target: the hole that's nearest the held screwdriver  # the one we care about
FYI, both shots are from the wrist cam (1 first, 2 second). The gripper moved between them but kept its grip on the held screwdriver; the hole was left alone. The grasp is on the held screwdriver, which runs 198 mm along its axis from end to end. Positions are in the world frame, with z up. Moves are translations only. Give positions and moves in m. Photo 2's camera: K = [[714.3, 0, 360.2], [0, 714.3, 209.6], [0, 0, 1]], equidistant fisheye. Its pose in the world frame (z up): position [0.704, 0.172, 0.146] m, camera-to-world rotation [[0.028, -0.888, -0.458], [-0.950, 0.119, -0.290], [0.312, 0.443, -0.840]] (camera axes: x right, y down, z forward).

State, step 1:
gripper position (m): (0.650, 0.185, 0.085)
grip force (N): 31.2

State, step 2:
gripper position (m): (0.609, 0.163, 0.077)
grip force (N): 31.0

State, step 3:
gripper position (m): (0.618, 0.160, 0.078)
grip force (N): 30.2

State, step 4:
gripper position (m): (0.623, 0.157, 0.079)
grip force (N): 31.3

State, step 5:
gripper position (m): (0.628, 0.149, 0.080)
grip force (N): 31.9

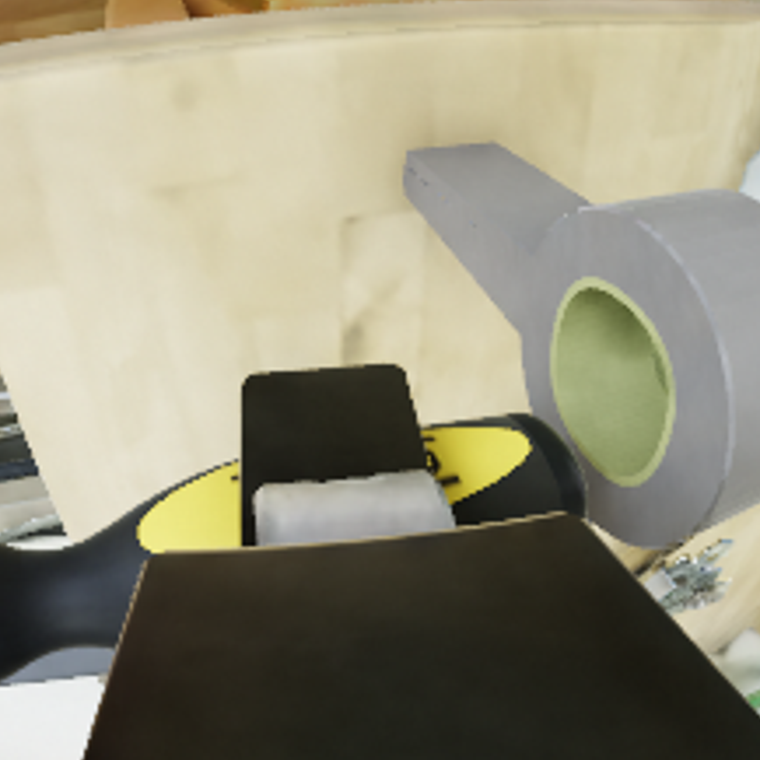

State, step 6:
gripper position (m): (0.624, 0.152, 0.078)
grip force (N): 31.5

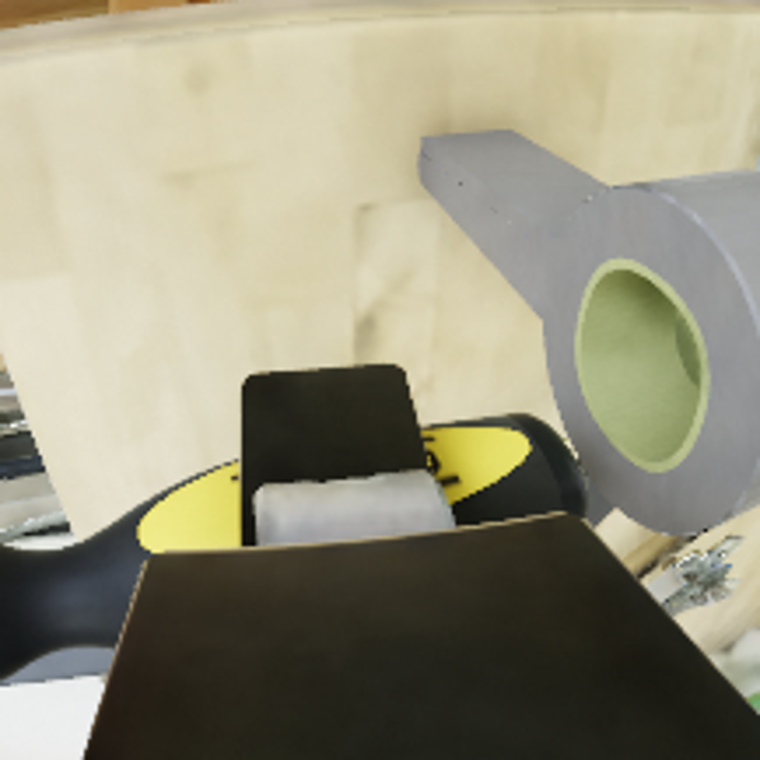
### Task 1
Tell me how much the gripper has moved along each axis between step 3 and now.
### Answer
(0.006, -0.008, 0.000)
